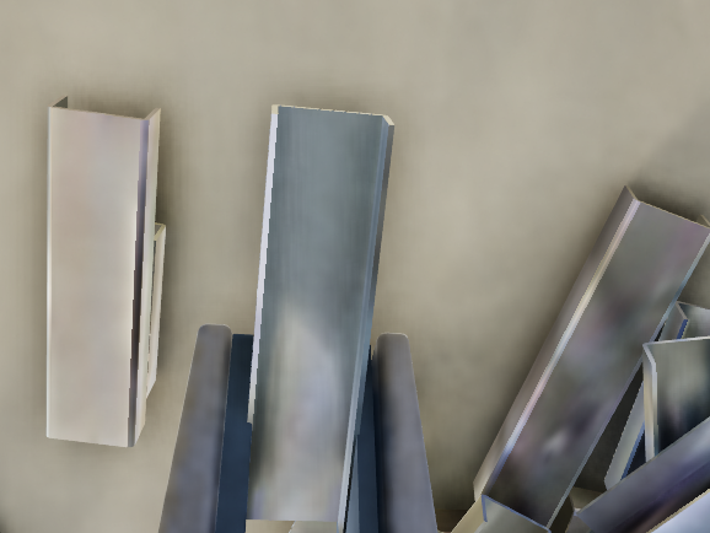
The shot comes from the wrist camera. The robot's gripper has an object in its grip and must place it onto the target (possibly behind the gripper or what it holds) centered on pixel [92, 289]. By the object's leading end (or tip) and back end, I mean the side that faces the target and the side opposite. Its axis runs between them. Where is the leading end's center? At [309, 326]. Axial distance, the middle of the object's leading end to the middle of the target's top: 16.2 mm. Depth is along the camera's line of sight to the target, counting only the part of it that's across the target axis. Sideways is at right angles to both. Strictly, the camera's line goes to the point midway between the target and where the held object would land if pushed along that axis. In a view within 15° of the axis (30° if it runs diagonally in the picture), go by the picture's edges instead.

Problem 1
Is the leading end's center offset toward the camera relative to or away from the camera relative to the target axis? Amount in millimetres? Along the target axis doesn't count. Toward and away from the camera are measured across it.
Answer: toward, 16.7 mm

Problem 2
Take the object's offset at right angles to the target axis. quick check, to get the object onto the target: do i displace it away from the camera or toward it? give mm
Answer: away from the camera, 16.7 mm

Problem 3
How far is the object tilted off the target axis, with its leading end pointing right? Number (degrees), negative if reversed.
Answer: -5

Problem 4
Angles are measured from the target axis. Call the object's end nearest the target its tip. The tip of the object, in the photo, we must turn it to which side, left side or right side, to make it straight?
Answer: right

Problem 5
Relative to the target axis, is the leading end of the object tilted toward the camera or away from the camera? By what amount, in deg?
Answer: away, 8 degrees

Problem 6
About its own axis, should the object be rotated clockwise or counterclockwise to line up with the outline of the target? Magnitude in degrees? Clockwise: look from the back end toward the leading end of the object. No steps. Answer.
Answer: clockwise, 1 degree

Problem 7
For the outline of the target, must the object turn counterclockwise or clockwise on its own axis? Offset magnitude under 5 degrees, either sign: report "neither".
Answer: neither
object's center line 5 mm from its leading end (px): [311, 343]
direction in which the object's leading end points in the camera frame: [-0.14, -0.27, 0.95]
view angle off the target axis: 31 degrees
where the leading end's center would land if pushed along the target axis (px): [321, 268]
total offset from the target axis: 30.7 mm
